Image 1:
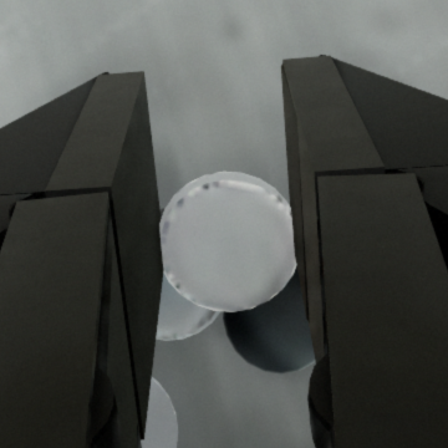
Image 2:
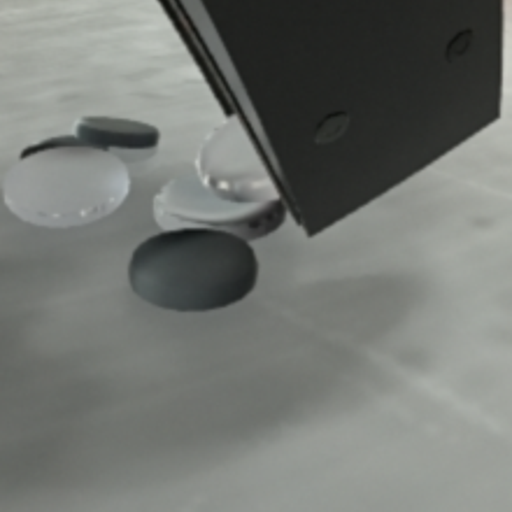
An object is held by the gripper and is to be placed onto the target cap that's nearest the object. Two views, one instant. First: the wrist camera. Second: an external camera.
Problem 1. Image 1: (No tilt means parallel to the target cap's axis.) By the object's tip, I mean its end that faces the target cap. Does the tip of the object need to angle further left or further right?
Further right
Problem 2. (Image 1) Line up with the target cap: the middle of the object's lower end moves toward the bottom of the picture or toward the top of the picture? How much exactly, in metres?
0.005 m down
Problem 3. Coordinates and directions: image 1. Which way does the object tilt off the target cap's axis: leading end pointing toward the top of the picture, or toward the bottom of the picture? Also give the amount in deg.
18.7° up
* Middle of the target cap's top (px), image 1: (165, 273)
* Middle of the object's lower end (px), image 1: (227, 239)
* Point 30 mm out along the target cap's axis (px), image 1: (128, 292)
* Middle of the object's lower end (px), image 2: (273, 153)
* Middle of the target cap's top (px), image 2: (220, 193)
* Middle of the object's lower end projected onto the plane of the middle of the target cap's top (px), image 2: (272, 222)
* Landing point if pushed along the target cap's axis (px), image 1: (232, 237)
